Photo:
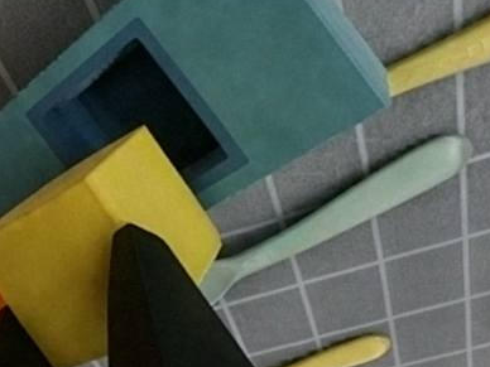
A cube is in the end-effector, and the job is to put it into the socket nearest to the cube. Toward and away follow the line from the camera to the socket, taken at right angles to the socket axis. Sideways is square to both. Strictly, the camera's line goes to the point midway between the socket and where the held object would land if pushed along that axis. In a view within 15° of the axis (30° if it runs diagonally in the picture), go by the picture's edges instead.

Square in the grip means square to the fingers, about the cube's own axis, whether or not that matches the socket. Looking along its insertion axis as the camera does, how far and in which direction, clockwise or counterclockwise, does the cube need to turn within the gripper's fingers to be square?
It needs to turn 6° counterclockwise in the fingers.
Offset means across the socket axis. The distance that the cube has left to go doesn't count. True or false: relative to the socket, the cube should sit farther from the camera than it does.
False
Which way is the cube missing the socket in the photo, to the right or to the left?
It's missing it to the right.
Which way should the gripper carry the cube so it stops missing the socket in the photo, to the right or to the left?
It should carry it to the left.
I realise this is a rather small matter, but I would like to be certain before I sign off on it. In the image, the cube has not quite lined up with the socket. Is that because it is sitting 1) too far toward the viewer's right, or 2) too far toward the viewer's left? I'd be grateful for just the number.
1
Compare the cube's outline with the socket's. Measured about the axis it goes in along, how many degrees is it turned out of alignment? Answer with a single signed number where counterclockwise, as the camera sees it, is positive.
-4 degrees
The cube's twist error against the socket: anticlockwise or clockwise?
The twist error is clockwise.
